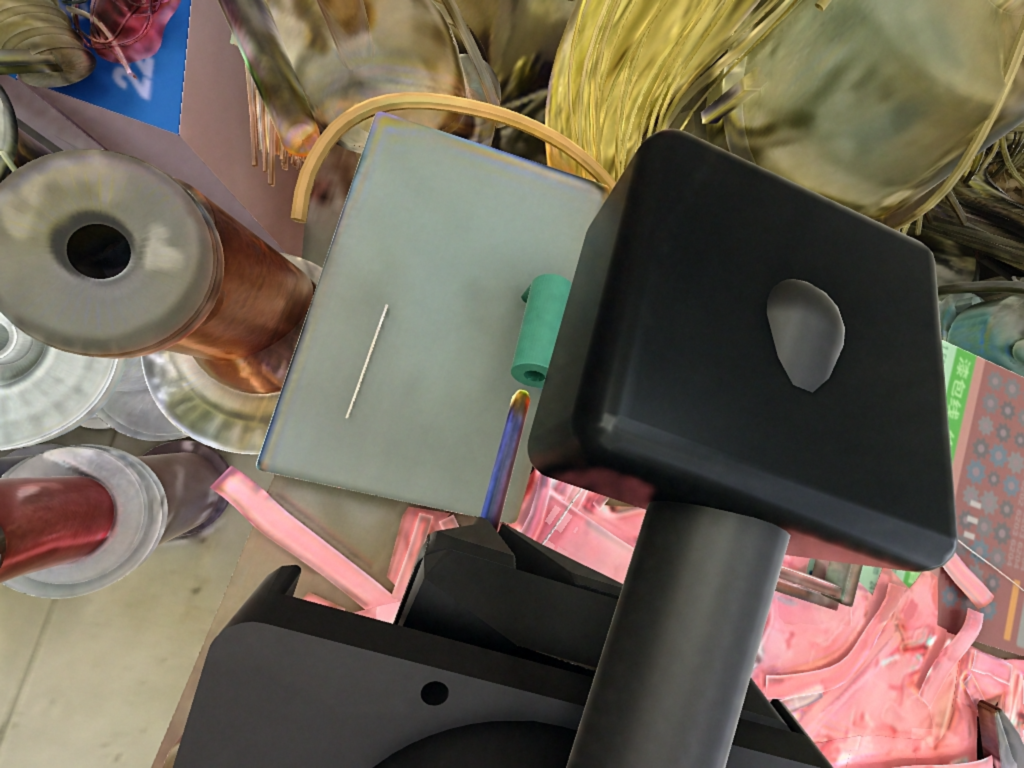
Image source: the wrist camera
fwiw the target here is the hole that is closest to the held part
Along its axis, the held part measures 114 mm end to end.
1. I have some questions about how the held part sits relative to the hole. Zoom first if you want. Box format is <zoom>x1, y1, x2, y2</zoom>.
<zoom>470, 350, 570, 450</zoom>
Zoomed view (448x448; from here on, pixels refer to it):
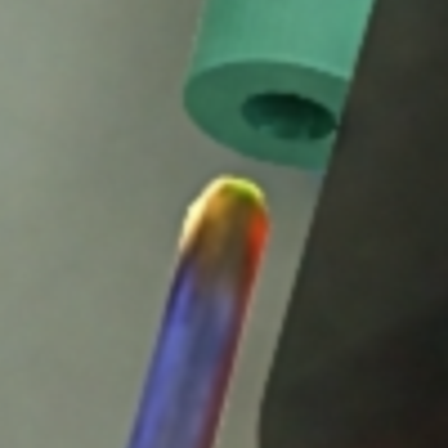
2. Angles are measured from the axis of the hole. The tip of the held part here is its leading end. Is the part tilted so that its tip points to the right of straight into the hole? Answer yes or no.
yes
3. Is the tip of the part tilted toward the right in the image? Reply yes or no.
yes
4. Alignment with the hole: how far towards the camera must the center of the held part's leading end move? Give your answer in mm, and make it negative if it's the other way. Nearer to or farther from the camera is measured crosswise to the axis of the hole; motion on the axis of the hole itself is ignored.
4
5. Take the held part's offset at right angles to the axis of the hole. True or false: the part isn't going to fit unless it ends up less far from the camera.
True
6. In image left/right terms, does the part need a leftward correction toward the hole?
No
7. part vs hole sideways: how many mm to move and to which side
4 mm, right
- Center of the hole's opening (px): (288, 117)
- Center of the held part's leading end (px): (237, 188)
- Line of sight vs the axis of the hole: 61°
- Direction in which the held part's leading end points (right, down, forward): [0.24, -0.89, 0.38]
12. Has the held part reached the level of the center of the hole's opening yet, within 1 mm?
No
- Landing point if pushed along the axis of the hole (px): (250, 126)
